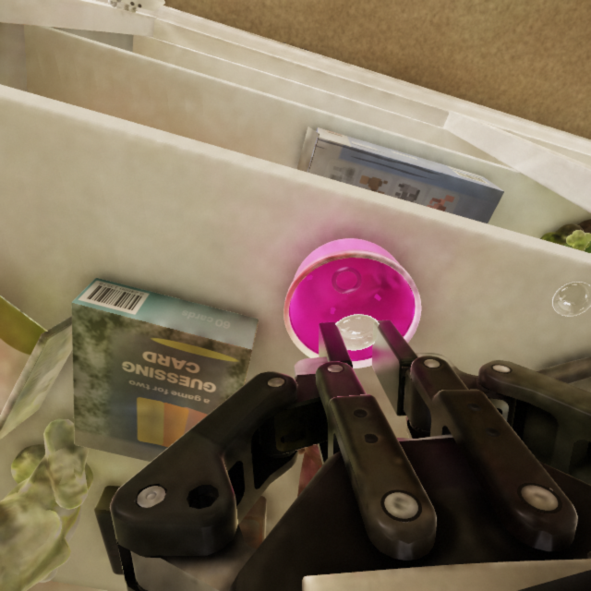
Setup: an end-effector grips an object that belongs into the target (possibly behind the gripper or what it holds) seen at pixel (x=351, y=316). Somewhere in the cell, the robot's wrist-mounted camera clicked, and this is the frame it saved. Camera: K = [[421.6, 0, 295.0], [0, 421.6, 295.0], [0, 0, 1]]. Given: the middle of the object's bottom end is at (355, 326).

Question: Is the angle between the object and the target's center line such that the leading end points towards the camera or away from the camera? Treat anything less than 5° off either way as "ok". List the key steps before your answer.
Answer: If it were straight, the object would be seen about 35° from end-on
It's seen about 53° from end-on
Its rear end leans 53 - 35 = 18° away from the camera, so its leading end points towards the camera
=> towards

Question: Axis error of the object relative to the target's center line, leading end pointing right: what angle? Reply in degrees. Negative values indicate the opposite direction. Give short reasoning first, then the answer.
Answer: Leading end at (355, 326)
10 mm back along its center line: (358, 346)
If it were straight, that would be at (357, 341)
The difference has a component of 0.8 px right
At about 2.59 px/mm, that's 0.8 / 2.59 = 0.3 mm
Its rear end leans asin(0.3 / 10) = 2° that way, so its leading end points left
=> -2

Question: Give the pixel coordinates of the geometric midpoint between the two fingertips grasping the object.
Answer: (354, 343)

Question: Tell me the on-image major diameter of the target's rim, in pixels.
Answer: 129 px

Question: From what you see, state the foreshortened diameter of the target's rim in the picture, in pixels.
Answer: 107 px

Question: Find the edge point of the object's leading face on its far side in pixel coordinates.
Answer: (356, 339)

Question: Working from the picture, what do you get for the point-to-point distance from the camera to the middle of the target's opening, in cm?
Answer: 18.1 cm

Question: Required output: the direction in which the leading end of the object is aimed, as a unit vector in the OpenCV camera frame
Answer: [-0.06, -0.74, 0.67]

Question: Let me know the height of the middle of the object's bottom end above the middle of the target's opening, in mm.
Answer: 8.1 mm

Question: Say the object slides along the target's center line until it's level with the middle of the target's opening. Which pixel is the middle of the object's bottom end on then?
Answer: (353, 315)

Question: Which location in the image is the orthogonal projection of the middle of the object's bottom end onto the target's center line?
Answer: (353, 327)

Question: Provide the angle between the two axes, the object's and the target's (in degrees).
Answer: 18°

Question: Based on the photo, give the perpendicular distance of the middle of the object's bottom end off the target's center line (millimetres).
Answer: 0.6 mm
